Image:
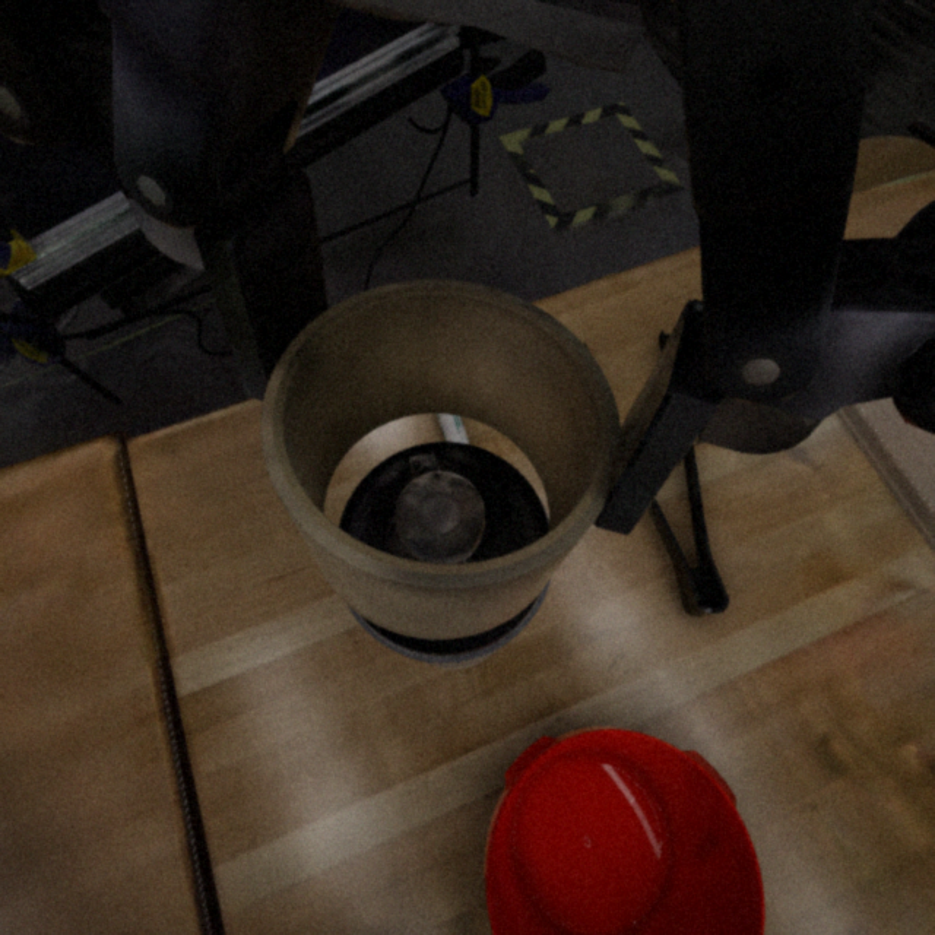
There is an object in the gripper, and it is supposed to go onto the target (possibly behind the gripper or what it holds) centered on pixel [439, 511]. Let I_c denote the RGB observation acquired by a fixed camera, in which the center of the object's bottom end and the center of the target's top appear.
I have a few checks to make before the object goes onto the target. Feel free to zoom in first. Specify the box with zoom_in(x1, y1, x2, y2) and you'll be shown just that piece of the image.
zoom_in(280, 360, 620, 700)
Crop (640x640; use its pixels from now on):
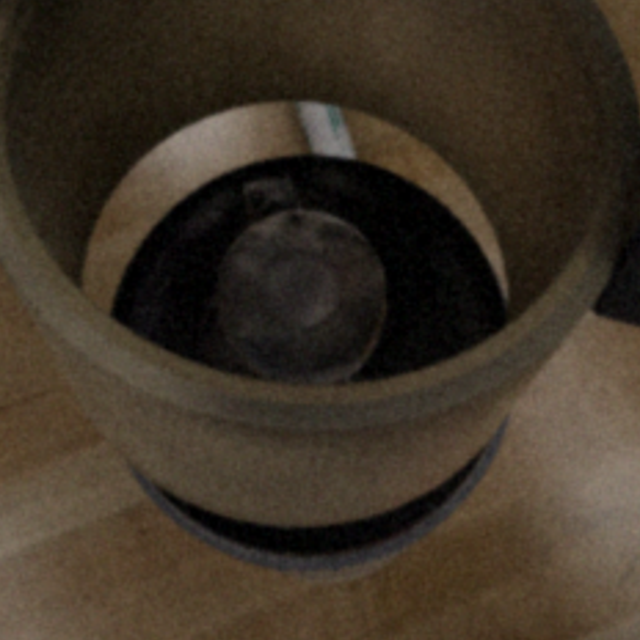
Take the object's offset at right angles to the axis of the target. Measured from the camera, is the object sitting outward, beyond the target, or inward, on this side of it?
Inward
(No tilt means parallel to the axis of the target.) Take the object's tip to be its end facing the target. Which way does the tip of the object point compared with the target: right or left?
Left
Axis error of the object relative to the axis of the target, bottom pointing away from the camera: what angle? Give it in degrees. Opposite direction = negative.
-5
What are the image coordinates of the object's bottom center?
(298, 281)
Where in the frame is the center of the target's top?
(300, 286)
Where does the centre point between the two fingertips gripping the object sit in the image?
(319, 158)
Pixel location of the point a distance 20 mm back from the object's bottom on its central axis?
(304, 215)
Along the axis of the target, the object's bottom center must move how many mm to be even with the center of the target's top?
4.8 mm
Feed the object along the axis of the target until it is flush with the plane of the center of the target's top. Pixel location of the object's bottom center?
(299, 290)
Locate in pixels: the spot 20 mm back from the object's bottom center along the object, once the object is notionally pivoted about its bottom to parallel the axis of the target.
(290, 232)
